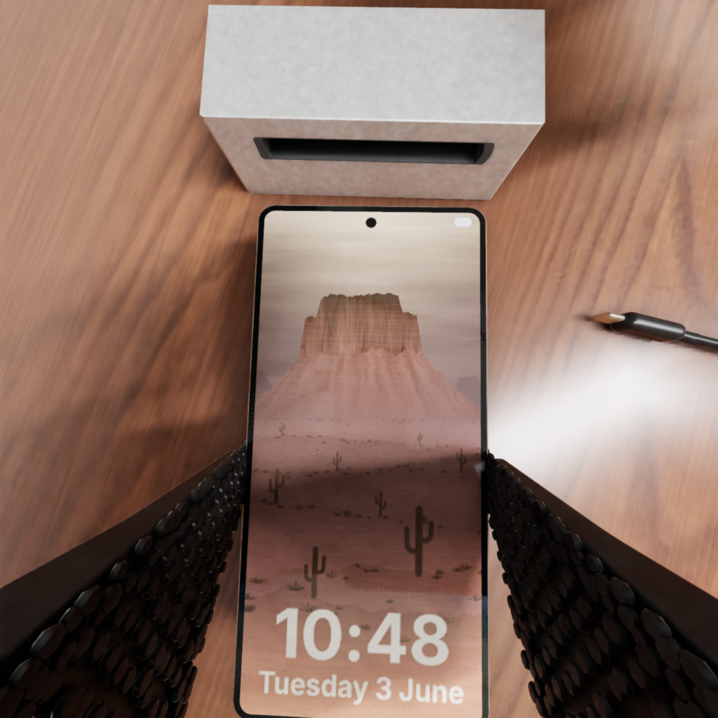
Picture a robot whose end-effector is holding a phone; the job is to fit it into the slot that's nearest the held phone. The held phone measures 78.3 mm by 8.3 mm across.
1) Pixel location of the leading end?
[371, 211]

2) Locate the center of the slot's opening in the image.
[373, 151]

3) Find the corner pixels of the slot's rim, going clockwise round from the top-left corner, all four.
[261, 138], [486, 143], [475, 163], [270, 158]

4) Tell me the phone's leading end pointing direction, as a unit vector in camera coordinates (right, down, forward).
[0.03, -1.00, 0.07]

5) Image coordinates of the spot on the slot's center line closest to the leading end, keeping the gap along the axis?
[370, 215]

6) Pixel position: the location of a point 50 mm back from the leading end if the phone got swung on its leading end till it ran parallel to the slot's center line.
[366, 352]

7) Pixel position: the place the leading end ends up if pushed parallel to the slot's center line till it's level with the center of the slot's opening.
[374, 146]

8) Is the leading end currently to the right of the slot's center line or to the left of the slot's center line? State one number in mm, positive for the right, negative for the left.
0

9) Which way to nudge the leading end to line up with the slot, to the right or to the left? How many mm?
0 mm

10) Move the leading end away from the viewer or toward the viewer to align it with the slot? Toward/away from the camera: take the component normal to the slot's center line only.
away

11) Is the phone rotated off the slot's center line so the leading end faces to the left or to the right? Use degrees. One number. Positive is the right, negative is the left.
-0.7
